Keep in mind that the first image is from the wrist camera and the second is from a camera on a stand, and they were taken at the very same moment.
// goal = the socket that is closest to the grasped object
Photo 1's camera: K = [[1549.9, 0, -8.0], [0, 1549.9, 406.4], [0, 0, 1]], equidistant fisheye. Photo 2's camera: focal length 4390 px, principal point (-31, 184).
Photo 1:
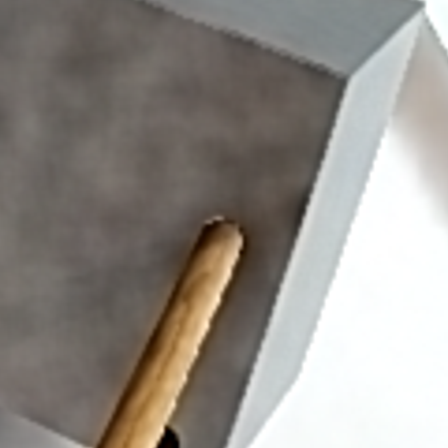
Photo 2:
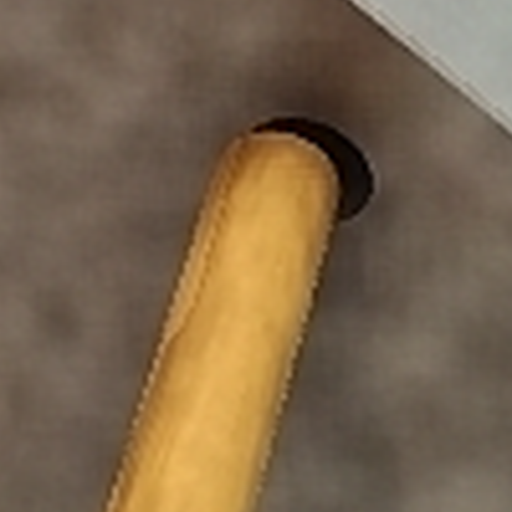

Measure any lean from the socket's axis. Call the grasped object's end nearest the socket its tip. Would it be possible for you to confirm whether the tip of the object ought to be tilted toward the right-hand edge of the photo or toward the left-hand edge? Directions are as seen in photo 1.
It ought to be tilted toward the right-hand edge.

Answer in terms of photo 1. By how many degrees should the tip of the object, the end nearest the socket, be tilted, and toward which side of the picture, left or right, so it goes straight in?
9° to the right

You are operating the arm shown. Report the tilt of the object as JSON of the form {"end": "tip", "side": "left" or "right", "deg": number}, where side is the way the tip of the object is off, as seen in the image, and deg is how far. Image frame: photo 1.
{"end": "tip", "side": "left", "deg": 9}

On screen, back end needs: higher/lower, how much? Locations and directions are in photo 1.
Higher, 4°

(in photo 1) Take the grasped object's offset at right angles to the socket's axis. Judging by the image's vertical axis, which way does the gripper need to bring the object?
Down

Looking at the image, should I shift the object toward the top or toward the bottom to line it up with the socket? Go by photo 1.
Shift it toward the bottom of the image.
